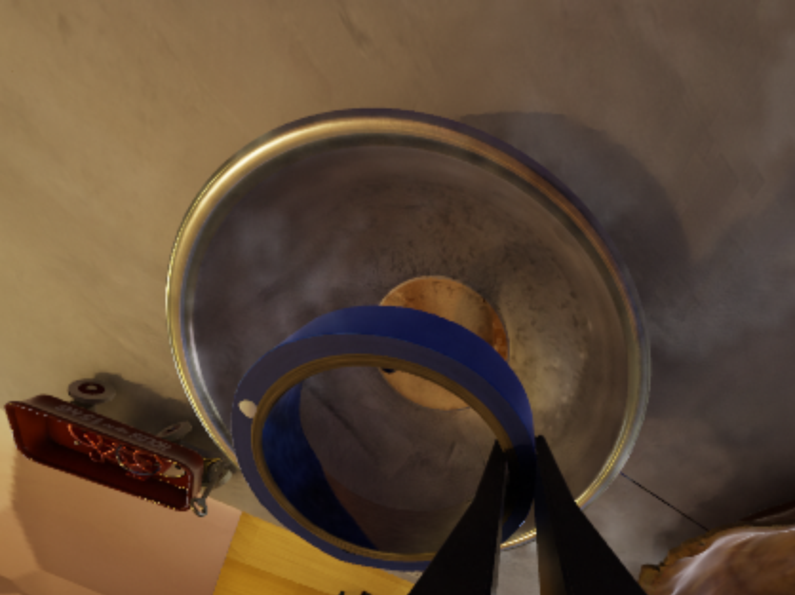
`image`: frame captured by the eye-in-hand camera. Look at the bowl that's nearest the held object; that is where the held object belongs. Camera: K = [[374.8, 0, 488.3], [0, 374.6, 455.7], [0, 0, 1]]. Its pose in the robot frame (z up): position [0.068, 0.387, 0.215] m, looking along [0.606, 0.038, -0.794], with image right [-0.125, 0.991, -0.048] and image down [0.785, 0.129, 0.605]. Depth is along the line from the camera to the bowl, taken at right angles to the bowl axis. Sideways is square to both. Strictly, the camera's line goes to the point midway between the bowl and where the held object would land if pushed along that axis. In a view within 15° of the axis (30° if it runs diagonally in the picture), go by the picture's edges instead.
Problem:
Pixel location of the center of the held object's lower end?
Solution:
(403, 438)
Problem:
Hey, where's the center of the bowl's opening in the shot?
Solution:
(415, 416)
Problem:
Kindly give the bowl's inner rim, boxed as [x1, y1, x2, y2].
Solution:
[184, 136, 636, 552]
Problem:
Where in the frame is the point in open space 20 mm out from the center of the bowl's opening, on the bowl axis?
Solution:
(404, 443)
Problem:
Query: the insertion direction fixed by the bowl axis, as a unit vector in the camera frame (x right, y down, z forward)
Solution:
[0.05, -0.61, 0.79]
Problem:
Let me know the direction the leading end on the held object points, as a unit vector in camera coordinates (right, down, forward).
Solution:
[0.05, -0.60, 0.80]
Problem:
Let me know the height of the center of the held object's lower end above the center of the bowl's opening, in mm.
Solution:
27.1 mm
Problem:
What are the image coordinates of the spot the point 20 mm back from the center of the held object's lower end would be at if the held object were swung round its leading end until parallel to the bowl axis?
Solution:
(389, 473)
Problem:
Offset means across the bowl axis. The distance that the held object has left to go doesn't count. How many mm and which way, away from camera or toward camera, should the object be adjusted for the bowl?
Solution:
7.4 mm away from the camera.
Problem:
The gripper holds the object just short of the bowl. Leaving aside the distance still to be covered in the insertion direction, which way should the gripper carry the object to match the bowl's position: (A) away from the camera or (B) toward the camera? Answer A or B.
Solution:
A
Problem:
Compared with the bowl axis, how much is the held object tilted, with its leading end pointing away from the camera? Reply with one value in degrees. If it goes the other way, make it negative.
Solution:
0
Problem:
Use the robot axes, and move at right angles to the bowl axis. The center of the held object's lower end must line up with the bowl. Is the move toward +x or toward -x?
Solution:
+x
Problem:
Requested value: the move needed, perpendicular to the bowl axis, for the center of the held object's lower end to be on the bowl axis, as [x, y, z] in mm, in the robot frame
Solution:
[7.3, -1.3, 0.0]
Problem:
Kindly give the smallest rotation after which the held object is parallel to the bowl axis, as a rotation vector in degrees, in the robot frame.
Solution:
[0, 1, 0]
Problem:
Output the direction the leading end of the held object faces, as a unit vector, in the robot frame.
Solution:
[0.01, 0.00, -1.00]
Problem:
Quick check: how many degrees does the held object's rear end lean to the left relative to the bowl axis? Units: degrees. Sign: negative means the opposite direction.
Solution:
0
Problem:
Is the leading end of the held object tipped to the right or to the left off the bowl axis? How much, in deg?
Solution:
0°
